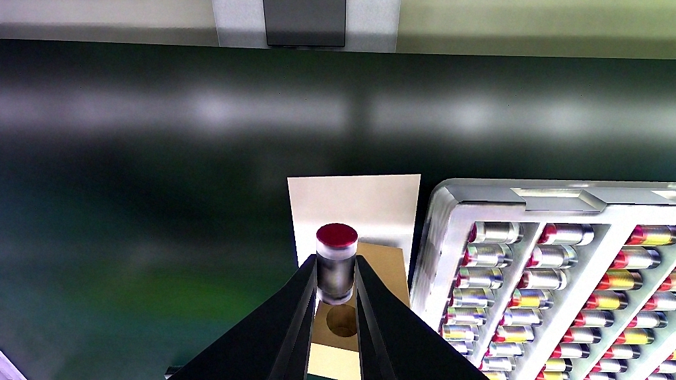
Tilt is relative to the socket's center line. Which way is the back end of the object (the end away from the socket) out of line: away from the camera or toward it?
Away from the camera

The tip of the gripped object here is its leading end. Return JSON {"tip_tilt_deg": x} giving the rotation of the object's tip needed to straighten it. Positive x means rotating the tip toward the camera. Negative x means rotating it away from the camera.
{"tip_tilt_deg": -3}

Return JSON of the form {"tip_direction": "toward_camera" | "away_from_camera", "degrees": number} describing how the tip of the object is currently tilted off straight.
{"tip_direction": "toward_camera", "degrees": 3}

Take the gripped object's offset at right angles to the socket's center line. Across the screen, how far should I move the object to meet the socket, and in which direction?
6.6 mm to the right

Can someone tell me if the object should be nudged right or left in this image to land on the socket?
It should be nudged right.

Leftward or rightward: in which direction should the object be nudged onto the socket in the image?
Rightward
